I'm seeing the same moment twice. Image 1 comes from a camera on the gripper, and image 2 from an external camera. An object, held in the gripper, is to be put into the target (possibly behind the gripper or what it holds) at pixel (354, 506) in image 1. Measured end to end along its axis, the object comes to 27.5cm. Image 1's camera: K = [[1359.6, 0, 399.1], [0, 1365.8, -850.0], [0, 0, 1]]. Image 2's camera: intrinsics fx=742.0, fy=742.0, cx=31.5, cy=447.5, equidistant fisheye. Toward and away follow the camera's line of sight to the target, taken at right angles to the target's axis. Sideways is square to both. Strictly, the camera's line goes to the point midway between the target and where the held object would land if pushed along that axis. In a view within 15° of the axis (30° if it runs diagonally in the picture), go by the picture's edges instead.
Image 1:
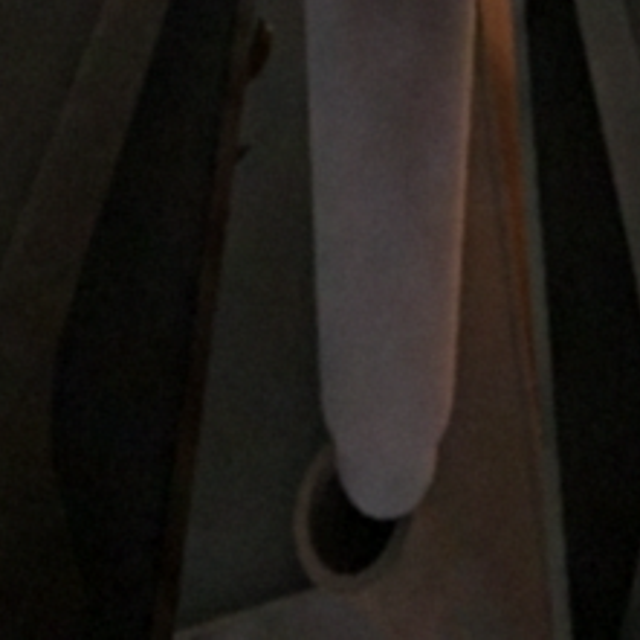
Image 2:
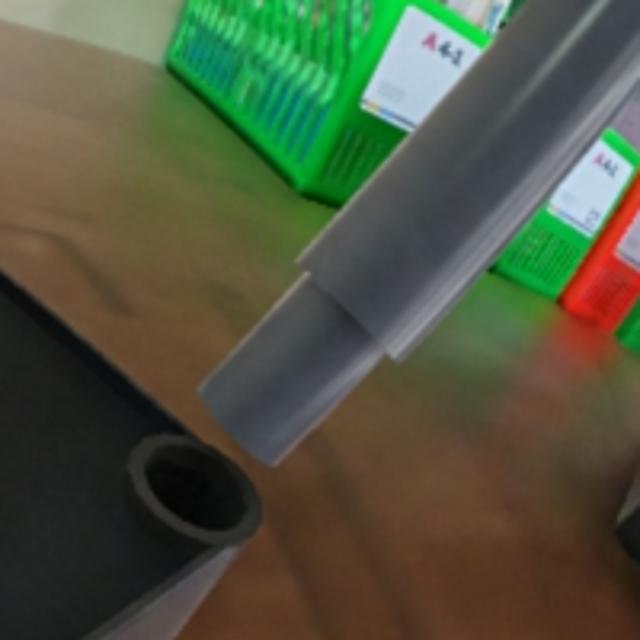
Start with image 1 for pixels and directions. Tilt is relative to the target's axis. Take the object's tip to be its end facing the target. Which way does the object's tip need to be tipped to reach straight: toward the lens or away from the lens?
Toward the lens, by 19°.

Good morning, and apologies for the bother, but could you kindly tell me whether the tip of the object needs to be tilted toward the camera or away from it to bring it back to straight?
Toward

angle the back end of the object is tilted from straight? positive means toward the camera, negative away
+19°

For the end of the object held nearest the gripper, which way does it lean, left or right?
right

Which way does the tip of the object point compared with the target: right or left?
Left

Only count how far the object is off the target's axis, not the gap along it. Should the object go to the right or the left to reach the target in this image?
The left

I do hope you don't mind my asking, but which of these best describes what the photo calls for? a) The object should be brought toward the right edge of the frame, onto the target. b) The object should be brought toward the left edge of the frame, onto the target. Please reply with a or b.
b

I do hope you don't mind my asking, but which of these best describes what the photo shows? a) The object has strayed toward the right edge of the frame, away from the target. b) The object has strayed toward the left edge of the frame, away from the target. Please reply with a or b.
a
